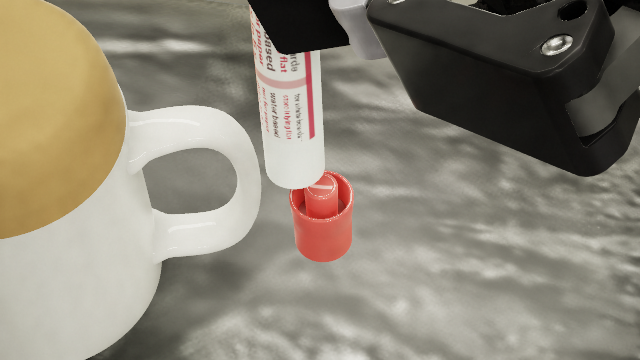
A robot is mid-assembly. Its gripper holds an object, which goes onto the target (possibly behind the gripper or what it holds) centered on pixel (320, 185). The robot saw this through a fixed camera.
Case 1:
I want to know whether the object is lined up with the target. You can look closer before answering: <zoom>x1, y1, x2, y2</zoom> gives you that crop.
<zoom>230, 90, 360, 220</zoom>
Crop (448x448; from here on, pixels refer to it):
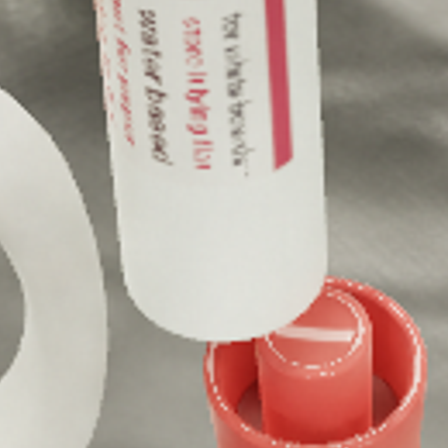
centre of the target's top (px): (313, 329)
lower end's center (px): (225, 270)
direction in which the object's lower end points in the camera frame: [0.04, 0.67, 0.74]
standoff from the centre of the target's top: 1.3 mm
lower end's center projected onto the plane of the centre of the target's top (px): (226, 279)
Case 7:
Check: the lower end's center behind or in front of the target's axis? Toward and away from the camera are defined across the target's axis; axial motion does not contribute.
behind
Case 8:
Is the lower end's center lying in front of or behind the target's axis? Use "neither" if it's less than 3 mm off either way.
behind
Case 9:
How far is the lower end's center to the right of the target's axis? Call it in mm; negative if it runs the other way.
-6.9
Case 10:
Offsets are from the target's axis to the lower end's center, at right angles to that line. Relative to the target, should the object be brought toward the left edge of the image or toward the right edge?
It should be brought toward the right edge.
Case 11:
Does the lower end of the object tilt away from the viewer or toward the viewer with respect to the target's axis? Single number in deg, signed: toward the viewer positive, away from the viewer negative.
+5
